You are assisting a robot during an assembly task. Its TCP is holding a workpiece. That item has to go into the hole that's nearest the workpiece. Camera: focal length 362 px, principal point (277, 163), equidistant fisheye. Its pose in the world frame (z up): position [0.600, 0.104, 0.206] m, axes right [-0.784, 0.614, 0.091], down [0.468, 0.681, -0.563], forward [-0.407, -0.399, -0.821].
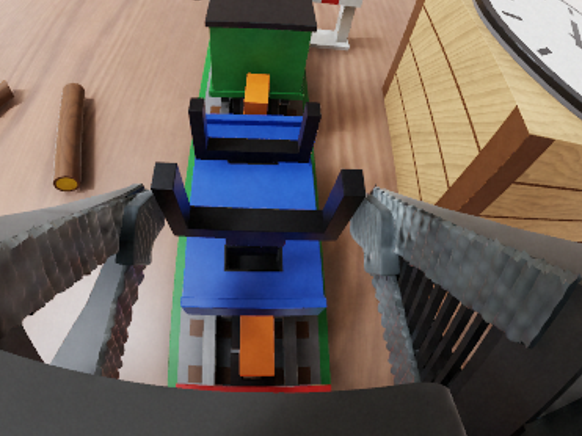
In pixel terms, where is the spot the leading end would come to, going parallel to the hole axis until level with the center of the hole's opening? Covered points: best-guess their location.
(253, 258)

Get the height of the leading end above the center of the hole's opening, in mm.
22.2 mm

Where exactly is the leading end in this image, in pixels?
(255, 237)

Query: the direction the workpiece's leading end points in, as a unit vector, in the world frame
[-0.04, -0.03, -1.00]

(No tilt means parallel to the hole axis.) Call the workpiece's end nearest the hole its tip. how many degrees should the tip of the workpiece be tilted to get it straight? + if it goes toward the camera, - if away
+3°

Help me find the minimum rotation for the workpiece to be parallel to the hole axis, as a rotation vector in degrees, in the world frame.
[2, -2, 0]

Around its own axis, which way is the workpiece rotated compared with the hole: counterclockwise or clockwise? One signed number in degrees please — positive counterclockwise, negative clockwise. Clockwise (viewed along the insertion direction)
-1

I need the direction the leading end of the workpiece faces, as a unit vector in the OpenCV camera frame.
[-0.08, 0.52, 0.85]

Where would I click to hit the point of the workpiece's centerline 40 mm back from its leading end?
(258, 184)

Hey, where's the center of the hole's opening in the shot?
(253, 258)

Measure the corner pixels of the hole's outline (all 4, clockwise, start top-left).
(227, 246), (279, 247), (280, 269), (226, 268)

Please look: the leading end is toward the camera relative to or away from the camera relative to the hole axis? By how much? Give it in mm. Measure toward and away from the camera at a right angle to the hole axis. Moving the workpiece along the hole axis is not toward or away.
toward, 0.1 mm
